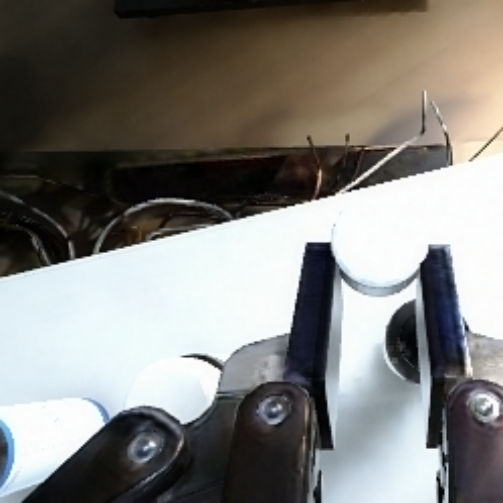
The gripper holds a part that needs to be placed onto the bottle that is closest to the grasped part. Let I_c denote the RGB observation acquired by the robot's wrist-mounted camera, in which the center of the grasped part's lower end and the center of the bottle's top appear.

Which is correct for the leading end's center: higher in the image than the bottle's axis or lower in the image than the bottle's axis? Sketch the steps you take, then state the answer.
Leading end at [378, 251], bottle at [431, 339]
Gap along the axis ≈ 15.6 mm
Pushed straight on, it lands at [378, 263]
Its miss has a component of 76.4 px up in the image
Scale that way ≈ 3.9 px/mm
Offset = 76.4 / 3.9 = 19.6 mm
=> Higher

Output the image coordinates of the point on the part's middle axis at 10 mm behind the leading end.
[379, 243]

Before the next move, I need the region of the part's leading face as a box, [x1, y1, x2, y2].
[333, 208, 424, 297]

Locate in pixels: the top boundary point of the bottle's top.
[430, 307]

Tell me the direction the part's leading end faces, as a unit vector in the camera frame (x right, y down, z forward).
[-0.01, 0.26, 0.97]

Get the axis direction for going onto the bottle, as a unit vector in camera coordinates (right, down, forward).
[0.00, 0.26, 0.97]
